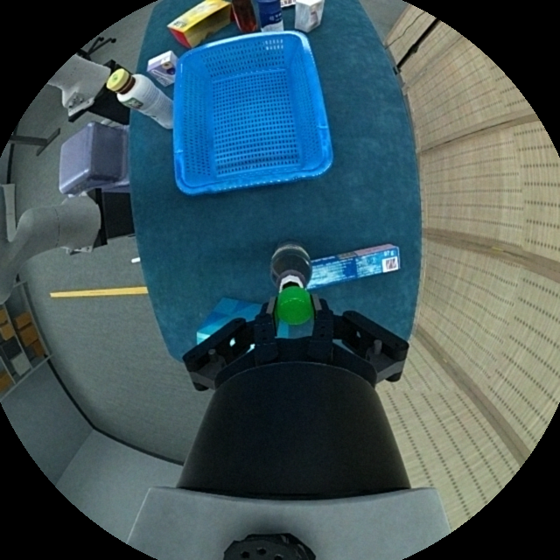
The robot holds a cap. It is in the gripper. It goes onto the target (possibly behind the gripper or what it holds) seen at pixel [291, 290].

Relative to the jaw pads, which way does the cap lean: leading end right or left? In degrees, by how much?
0°
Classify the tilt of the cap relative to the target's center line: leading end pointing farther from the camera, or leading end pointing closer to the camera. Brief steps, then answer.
Leading end at x=294, y=299
10 mm back along its center line: x=294, y=306
If it were straight, that would be at x=294, y=304
The difference has a component of 2.6 px farther from the camera
At about 1.01 px/mm, that's 2.6 / 1.01 = 2.6 mm
Its tail end leans asin(2.6 / 10) = 15° that way, so its leading end points closer to the camera
Answer: closer
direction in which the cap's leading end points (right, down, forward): [0.02, -0.53, 0.84]
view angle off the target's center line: 20°
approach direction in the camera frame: [0.05, -0.30, 0.95]
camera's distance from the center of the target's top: 22.1 cm
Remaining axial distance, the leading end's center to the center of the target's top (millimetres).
Can't tell exactly at this size: probably 16 to 39 mm. A closer look would settle it.
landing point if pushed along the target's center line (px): x=293, y=290
